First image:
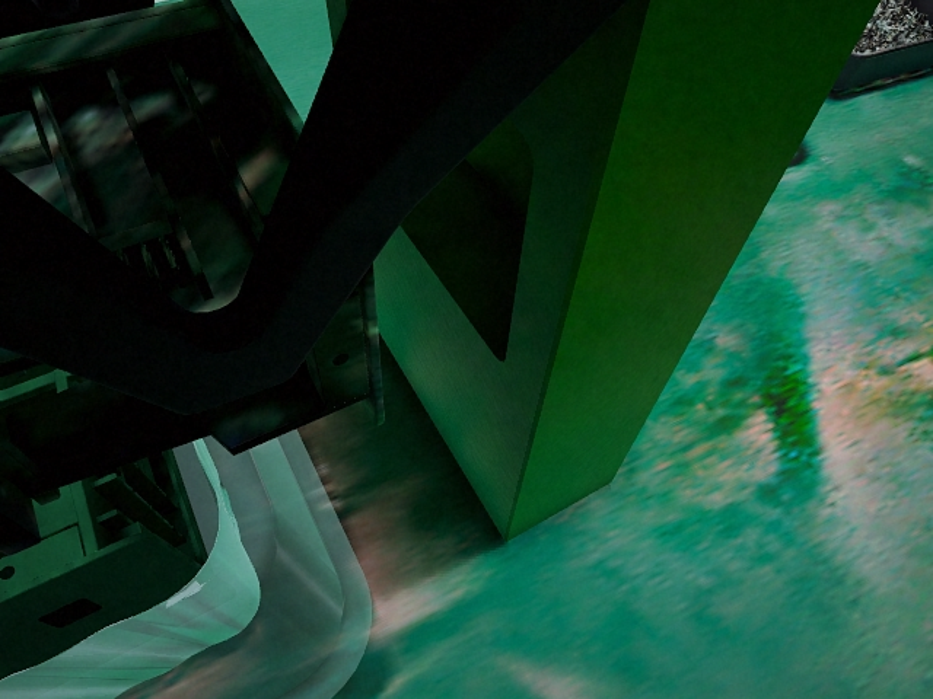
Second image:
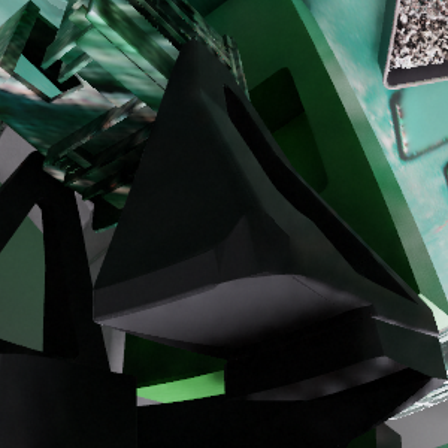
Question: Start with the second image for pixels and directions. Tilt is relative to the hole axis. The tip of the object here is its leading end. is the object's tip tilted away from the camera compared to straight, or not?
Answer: yes
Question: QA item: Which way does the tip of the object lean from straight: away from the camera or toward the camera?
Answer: The tip leans 2° away from the camera.
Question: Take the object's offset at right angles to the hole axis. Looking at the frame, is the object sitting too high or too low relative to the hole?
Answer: Too low
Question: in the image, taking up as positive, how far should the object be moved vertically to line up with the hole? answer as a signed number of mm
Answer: +5.1 mm
